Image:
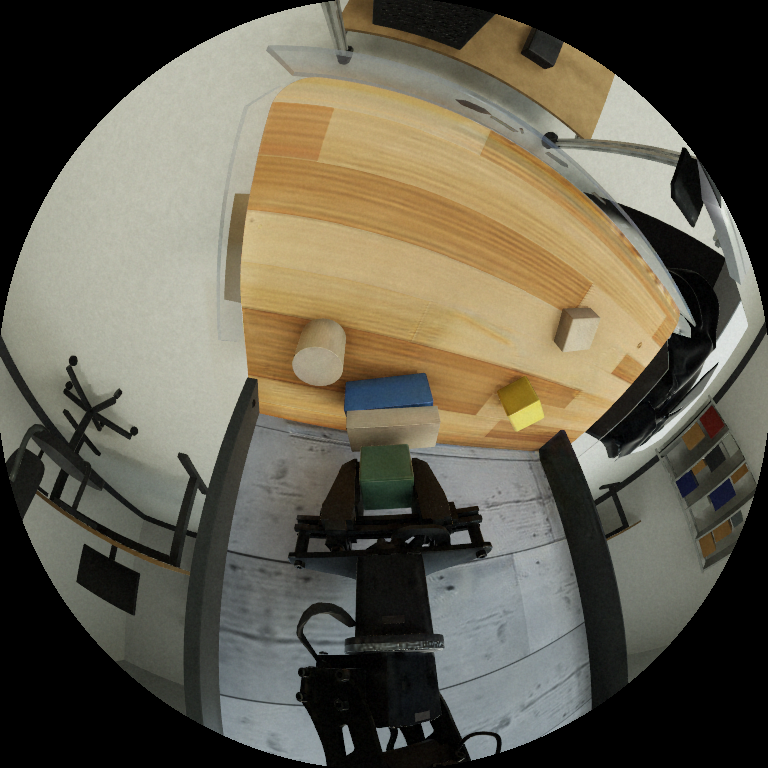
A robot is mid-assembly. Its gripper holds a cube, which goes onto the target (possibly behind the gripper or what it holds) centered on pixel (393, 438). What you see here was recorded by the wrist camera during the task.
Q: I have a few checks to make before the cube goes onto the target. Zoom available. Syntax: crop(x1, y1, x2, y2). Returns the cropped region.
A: crop(280, 370, 480, 570)
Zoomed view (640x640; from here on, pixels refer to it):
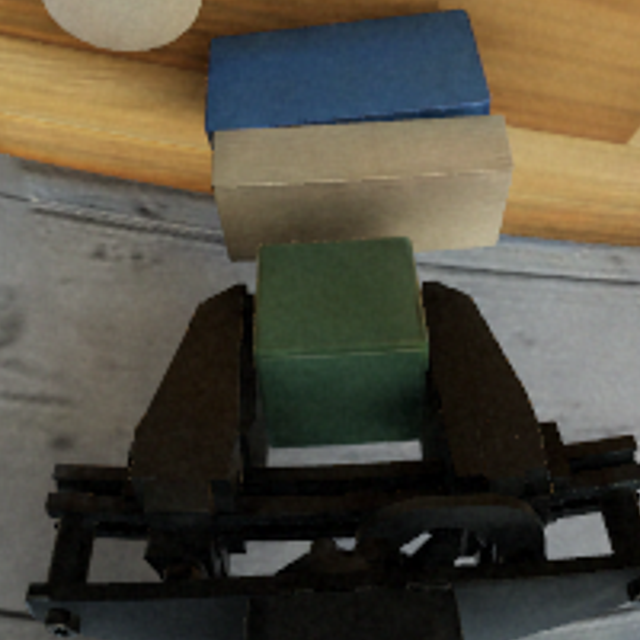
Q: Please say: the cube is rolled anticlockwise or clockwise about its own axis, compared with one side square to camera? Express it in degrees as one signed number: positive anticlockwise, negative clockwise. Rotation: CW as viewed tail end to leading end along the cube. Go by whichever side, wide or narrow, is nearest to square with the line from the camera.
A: 0
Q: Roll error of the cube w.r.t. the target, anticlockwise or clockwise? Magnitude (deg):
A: 0 degrees
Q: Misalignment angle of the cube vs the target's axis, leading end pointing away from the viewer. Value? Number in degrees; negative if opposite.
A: 18
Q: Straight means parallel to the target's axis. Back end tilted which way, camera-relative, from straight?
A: Toward the camera.
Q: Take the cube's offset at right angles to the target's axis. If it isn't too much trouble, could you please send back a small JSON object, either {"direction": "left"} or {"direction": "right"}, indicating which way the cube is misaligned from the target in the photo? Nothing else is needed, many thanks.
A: {"direction": "left"}
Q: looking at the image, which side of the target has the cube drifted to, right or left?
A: left
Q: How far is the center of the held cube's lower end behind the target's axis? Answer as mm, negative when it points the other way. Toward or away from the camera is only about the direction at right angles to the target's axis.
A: 7.0
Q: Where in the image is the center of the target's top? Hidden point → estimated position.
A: [364, 220]
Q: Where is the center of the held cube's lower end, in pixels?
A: [337, 290]
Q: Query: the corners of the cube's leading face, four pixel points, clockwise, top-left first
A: [257, 240], [411, 232], [409, 334], [270, 342]
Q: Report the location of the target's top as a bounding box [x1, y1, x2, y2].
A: [210, 168, 516, 263]
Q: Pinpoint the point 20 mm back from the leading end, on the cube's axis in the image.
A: [341, 361]
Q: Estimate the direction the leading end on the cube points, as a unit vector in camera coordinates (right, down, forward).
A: [-0.04, -0.45, 0.89]
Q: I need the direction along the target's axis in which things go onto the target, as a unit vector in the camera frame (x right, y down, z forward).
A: [-0.05, -0.70, 0.71]
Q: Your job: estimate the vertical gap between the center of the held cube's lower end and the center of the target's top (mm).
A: 12.4 mm
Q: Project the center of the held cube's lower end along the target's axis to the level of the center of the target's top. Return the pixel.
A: [334, 240]
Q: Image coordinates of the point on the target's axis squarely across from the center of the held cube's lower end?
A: [368, 271]
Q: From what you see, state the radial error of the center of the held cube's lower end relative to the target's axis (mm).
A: 9.7 mm
